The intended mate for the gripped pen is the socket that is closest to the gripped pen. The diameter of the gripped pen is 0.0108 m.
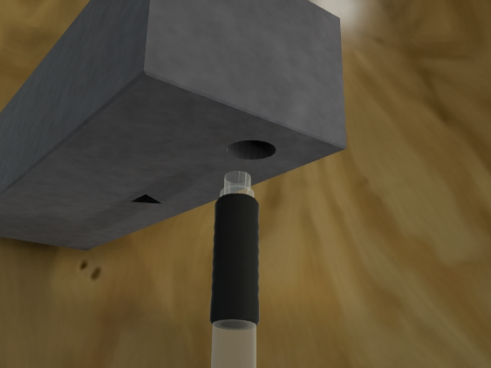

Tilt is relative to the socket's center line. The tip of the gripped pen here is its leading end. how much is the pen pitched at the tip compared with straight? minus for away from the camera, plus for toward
-8°
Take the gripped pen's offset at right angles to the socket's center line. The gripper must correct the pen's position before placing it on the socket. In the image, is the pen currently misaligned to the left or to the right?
To the left
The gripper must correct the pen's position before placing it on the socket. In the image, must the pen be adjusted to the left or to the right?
To the right
